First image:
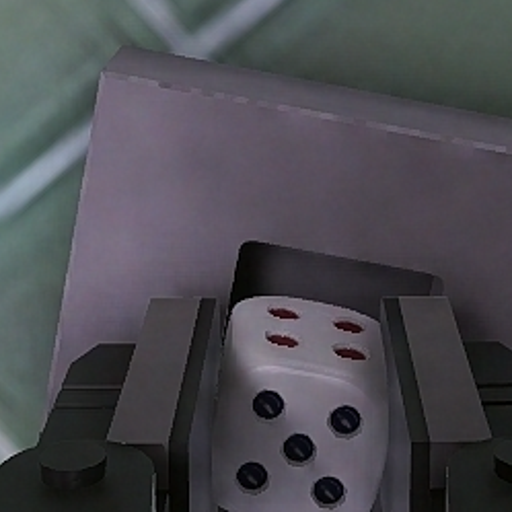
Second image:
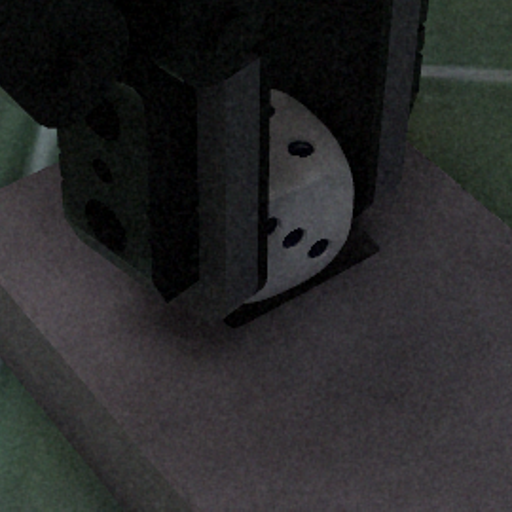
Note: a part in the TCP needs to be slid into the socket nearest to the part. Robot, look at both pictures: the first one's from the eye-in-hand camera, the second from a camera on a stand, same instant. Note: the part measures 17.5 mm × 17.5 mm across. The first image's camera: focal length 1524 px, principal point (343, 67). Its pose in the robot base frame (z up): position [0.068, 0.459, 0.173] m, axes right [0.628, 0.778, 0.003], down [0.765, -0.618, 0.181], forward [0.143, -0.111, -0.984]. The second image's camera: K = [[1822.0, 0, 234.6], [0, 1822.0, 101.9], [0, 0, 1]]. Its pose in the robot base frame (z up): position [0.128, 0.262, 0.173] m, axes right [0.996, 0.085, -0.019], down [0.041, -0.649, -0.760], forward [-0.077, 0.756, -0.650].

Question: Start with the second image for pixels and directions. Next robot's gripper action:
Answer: Tilt the part's back end 3 deg to the left, pivoting on its leading end. Shift the part 3.0 mm further from the camera. Then guide it straight in.
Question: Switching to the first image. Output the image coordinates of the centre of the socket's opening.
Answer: (324, 355)
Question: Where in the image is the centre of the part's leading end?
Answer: (299, 373)
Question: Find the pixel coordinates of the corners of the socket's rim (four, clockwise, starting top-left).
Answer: (240, 238), (446, 276), (405, 468), (204, 432)
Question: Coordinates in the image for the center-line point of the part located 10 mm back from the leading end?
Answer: (298, 414)
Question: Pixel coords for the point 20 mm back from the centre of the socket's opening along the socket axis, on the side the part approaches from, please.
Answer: (322, 431)
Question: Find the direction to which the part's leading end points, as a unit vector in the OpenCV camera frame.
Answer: [-0.02, -0.23, 0.97]
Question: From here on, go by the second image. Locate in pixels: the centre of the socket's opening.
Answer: (254, 235)
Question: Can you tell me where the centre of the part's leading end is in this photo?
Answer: (249, 246)
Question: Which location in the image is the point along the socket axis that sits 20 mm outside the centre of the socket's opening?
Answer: (252, 110)
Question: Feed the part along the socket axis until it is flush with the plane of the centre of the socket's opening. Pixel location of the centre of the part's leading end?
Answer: (249, 253)
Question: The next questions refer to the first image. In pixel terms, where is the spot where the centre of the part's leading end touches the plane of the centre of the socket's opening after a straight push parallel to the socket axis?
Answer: (299, 369)
